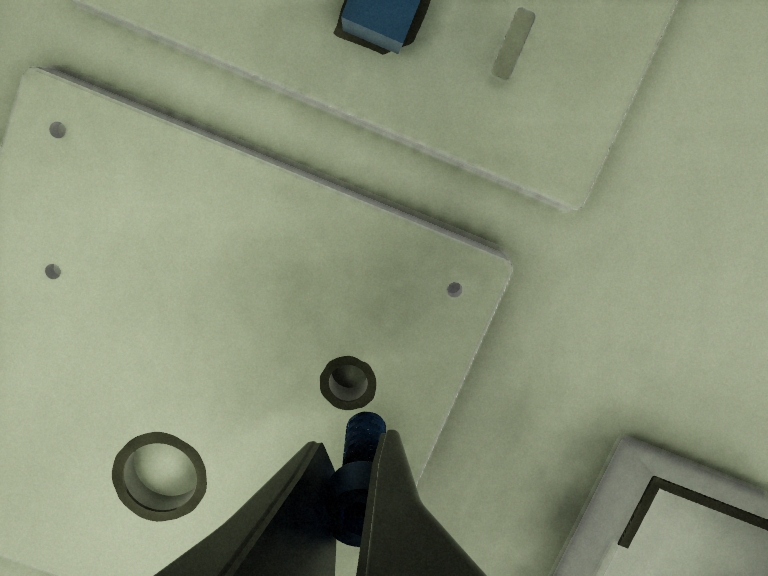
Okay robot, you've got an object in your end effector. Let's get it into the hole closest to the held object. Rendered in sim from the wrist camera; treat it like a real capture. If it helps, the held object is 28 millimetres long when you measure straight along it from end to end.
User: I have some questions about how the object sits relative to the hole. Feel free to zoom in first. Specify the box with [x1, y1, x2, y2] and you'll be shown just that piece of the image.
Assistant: [270, 310, 510, 550]
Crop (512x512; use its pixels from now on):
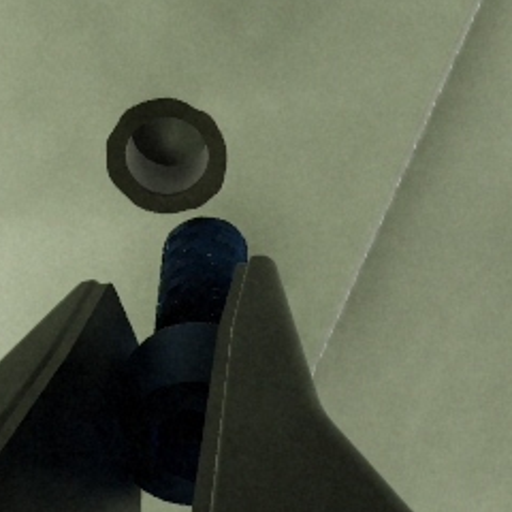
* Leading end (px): (205, 249)
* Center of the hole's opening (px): (166, 157)
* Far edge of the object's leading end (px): (202, 285)
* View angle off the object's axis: 33.7°
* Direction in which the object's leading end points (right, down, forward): [0.01, -0.38, 0.92]
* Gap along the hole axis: 12.2 mm
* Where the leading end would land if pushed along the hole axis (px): (207, 204)
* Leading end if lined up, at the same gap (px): (161, 198)

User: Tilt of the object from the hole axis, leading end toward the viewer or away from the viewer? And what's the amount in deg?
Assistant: 11.2° toward

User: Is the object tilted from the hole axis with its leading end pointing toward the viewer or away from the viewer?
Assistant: Toward

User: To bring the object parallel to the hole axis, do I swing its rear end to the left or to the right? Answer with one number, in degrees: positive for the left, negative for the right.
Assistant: -0.1

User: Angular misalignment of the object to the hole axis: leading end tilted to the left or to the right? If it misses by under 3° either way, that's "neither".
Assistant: neither

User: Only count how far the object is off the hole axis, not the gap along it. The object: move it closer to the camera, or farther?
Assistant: Closer

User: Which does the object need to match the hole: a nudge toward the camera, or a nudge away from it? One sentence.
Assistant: It needs a nudge toward the camera.
